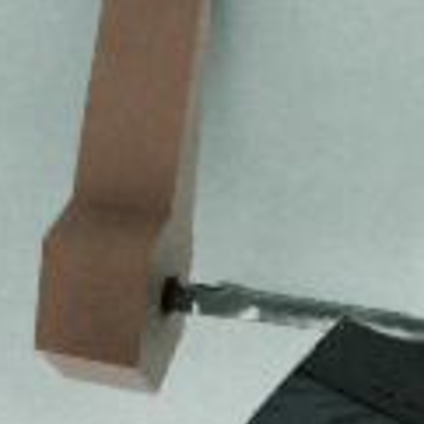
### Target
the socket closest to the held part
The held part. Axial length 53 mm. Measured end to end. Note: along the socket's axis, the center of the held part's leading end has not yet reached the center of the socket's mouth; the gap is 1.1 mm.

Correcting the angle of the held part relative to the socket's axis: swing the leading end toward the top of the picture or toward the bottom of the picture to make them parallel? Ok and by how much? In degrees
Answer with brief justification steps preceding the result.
Leading end at [171, 295]
30 mm back along its center line: [369, 324]
If it were straight, that would be at [369, 326]
The difference has a component of 1.6 px toward the top of the picture
At about 6.83 px/mm, that's 1.6 / 6.83 = 0.2 mm
Its tail end leans asin(0.2 / 30) = 0° that way
Final answer: 0°
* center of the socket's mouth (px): [169, 296]
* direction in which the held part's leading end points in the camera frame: [-0.97, -0.14, 0.18]
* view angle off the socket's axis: 77°
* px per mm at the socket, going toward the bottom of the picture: 6.4
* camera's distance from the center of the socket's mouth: 11.6 cm
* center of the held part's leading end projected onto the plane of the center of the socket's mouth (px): [164, 293]
